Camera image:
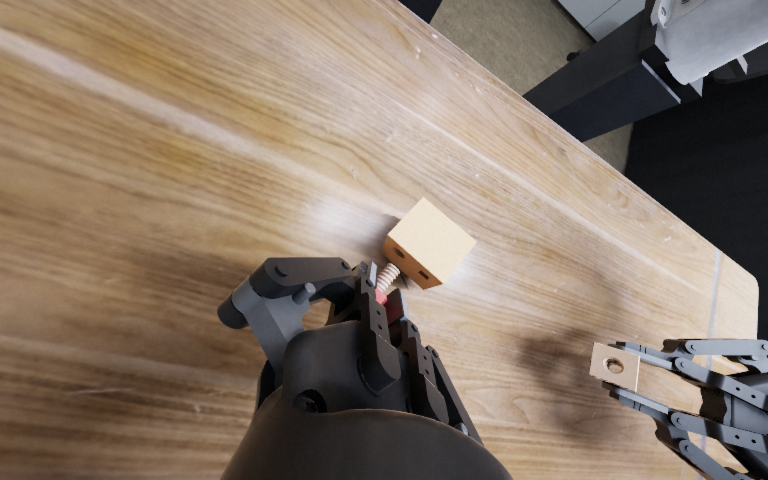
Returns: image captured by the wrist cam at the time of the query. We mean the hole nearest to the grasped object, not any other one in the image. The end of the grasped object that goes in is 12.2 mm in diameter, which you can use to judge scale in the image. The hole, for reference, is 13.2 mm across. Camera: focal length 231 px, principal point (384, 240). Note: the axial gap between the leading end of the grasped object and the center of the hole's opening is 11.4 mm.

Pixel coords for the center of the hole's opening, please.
(398, 252)
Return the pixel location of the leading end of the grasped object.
(394, 267)
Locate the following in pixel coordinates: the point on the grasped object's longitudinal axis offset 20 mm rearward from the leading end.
(377, 287)
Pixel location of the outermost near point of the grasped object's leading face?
(396, 266)
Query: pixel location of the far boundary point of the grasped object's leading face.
(393, 268)
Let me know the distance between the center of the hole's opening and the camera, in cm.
18.6 cm
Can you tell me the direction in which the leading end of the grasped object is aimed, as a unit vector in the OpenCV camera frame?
[0.66, -0.70, 0.27]
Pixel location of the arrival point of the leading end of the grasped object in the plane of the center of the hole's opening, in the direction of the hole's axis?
(403, 257)
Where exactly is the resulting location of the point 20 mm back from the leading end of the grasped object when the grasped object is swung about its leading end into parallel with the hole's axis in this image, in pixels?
(377, 287)
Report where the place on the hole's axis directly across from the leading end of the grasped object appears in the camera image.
(389, 262)
